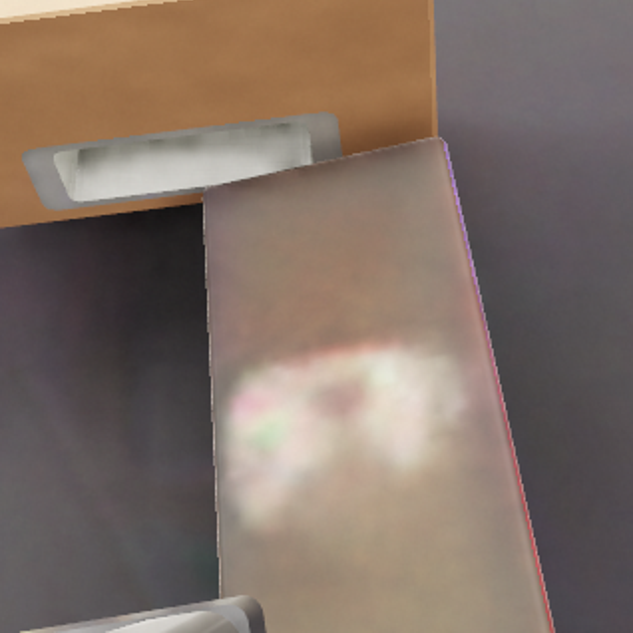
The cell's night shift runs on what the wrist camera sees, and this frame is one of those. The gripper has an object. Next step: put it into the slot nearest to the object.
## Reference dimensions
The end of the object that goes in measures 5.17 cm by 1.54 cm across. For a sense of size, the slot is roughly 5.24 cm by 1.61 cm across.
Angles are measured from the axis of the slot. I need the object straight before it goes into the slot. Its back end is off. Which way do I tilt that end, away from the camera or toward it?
Toward the camera.
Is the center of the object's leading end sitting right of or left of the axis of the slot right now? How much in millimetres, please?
right, 29.5 mm
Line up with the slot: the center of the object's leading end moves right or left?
left
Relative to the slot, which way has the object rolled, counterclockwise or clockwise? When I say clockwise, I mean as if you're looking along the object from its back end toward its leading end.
counterclockwise
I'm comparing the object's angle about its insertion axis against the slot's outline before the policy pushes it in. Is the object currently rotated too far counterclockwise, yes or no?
Yes.
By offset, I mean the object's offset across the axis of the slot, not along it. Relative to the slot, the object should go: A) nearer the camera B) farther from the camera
A
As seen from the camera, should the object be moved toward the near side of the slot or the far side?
near
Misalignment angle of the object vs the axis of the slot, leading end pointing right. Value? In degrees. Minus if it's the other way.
-1
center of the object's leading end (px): (328, 177)
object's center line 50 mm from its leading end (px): (356, 400)
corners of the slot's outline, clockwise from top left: (50, 152), (307, 120), (315, 172), (71, 202)
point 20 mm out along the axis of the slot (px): (185, 239)
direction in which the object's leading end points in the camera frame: [-0.10, -0.78, 0.62]
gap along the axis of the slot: 2.1 mm
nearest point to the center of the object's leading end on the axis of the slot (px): (185, 170)
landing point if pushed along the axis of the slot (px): (327, 170)
